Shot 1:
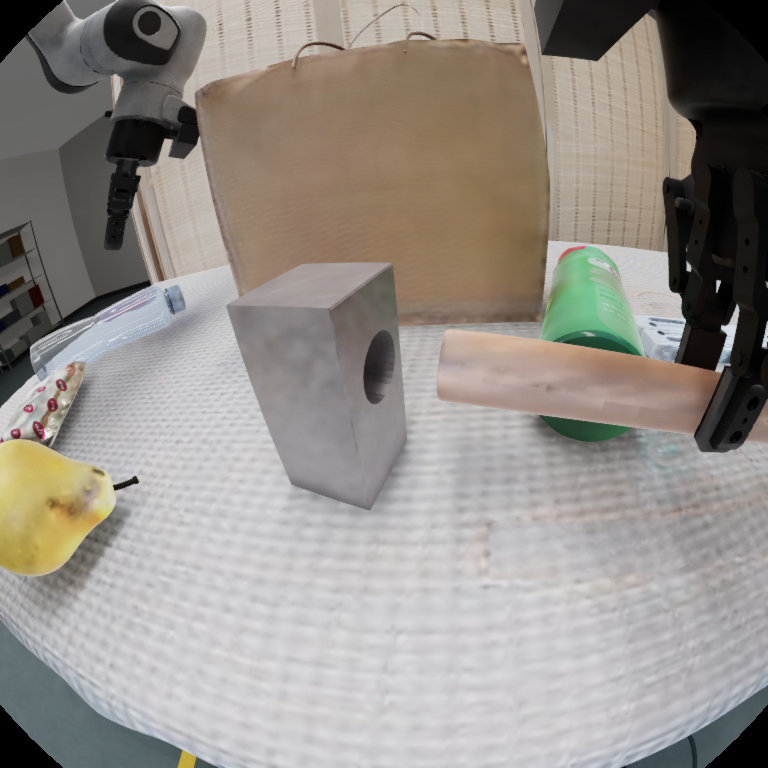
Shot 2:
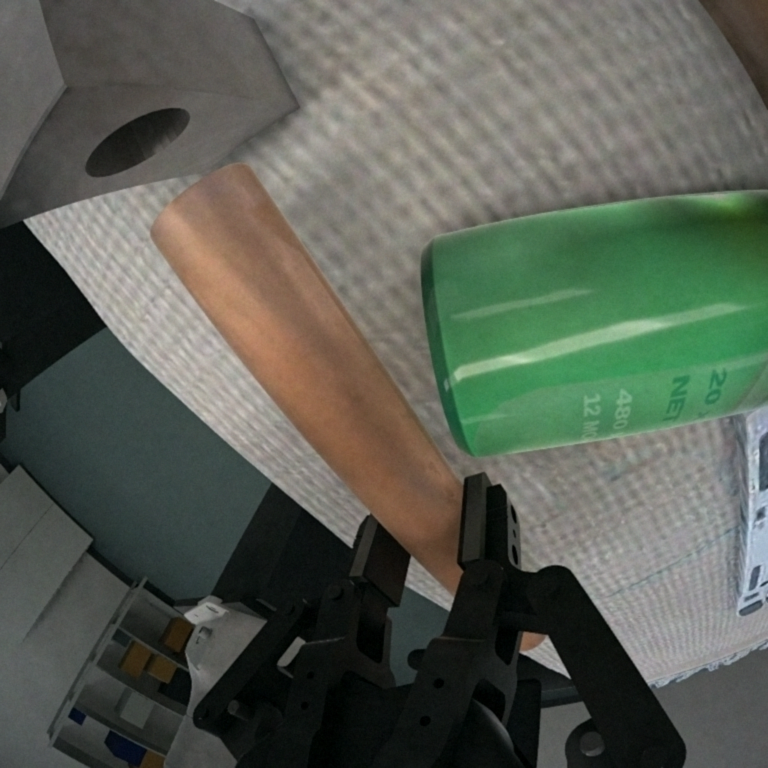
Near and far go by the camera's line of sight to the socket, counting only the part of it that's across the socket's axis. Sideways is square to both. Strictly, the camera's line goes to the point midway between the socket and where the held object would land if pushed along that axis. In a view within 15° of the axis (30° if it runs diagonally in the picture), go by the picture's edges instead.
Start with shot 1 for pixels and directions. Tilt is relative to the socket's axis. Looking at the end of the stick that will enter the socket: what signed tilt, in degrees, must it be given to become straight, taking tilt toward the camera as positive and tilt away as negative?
-7°
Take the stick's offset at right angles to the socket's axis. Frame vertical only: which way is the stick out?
Toward the top
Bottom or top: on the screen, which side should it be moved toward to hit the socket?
bottom
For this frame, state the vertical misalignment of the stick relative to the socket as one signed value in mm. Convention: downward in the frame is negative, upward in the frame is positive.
+4.6 mm
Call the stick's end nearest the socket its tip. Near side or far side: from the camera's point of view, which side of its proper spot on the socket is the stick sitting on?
Far side
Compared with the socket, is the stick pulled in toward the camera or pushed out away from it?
Pushed out
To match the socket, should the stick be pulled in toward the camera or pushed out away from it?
Pulled in
